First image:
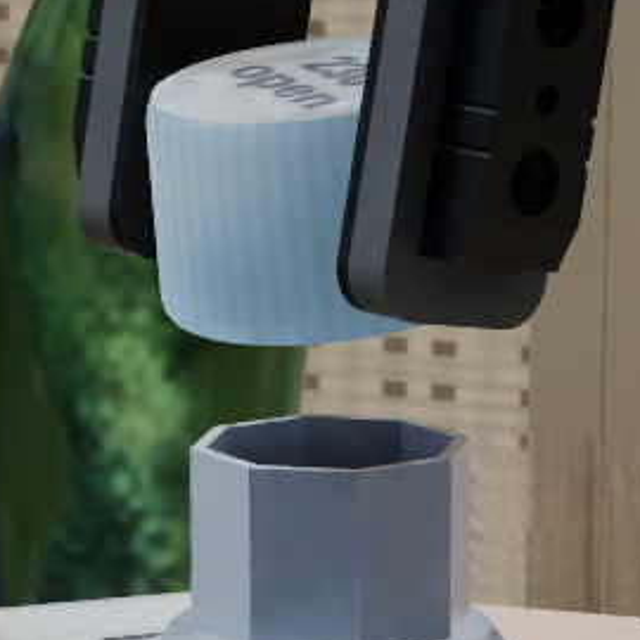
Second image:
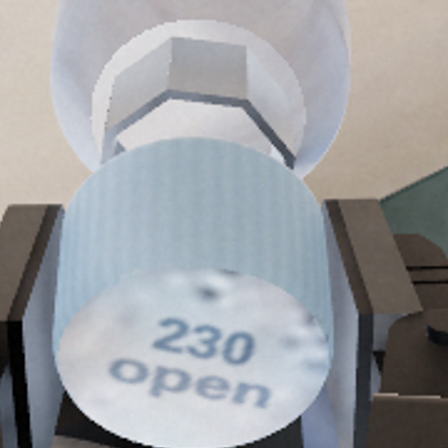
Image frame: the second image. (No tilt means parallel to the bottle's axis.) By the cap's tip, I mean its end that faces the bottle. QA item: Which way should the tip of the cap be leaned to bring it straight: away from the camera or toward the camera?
The tip should be leaned 9° away from the camera.
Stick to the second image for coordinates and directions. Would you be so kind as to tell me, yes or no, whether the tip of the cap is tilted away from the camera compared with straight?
No
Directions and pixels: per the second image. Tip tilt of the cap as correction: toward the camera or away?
As correction, the tip should be tilted 9° away from the camera.
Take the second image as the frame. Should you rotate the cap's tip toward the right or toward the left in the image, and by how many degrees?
Toward the right, 2°
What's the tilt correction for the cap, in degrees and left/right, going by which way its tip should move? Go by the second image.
2° right
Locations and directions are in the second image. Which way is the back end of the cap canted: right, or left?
It's canted right.
